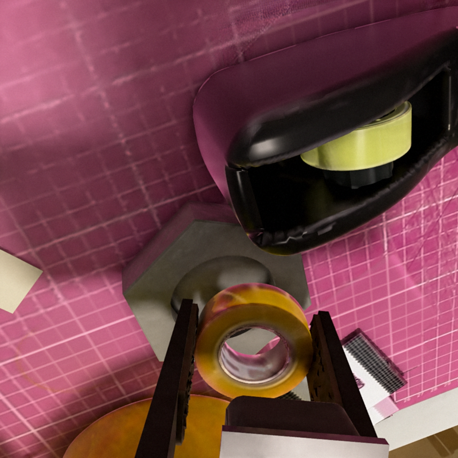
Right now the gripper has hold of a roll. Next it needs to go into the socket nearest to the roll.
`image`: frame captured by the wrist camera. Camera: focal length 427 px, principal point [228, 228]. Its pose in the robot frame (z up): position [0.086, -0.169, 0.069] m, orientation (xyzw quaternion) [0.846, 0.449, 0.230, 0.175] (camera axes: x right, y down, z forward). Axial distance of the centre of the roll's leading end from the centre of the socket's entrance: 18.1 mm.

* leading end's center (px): [252, 330]
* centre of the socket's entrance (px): [224, 300]
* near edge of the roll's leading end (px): [237, 284]
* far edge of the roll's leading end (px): [265, 372]
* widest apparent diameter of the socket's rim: 108 px
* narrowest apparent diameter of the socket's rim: 81 px
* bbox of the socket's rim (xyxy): [170, 255, 276, 340]
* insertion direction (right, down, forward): [-0.23, -0.50, 0.83]
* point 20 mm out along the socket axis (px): [235, 332]
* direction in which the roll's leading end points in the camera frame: [0.01, -0.38, 0.92]
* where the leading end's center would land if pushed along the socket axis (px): [240, 301]
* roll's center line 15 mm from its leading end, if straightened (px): [263, 357]

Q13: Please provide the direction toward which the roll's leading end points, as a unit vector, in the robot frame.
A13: [0.25, 0.13, -0.96]

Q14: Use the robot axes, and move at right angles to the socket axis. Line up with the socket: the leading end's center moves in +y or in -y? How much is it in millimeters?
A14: -y, 5.3 mm

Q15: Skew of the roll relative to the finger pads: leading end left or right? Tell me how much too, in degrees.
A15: 0 deg

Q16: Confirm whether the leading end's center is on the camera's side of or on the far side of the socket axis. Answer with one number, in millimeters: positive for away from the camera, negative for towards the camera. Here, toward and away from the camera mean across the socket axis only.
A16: +4.3

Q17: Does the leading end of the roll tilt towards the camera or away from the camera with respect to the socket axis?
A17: away

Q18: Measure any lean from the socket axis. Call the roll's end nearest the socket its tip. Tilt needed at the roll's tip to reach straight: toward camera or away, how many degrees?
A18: Toward, 12°

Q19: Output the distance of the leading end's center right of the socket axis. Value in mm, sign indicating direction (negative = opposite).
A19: +6.6

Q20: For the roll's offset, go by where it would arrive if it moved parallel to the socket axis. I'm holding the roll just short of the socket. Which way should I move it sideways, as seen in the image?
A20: Left.

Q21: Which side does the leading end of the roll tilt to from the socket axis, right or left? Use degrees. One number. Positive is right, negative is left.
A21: +11

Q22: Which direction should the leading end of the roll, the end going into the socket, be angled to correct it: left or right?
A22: left
